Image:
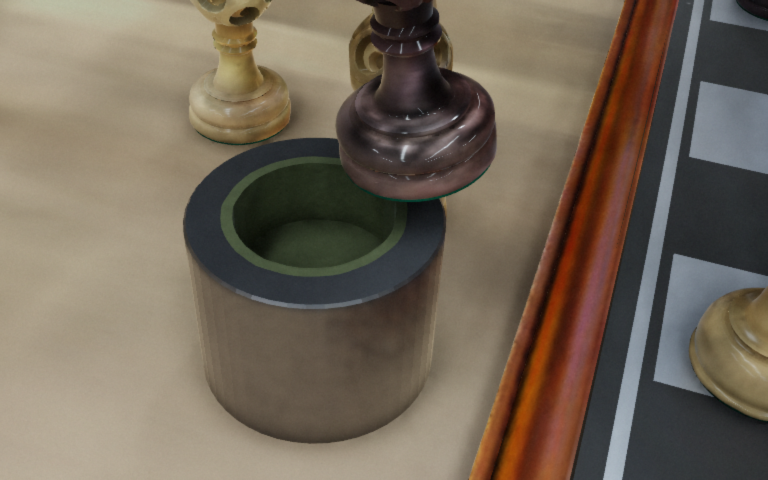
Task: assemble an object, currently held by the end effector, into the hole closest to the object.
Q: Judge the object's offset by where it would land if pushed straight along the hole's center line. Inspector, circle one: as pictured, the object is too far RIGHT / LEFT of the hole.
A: Right
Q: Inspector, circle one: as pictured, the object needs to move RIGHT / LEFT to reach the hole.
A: Left
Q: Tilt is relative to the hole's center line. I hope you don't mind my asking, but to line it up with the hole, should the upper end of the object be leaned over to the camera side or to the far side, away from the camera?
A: Far side
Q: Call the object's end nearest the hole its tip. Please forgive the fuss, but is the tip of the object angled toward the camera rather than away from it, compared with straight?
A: No
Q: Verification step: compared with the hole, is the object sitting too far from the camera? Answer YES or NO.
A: YES
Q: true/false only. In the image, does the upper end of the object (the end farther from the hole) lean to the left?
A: true
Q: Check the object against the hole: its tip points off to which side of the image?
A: Right
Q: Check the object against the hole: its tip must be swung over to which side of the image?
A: Left
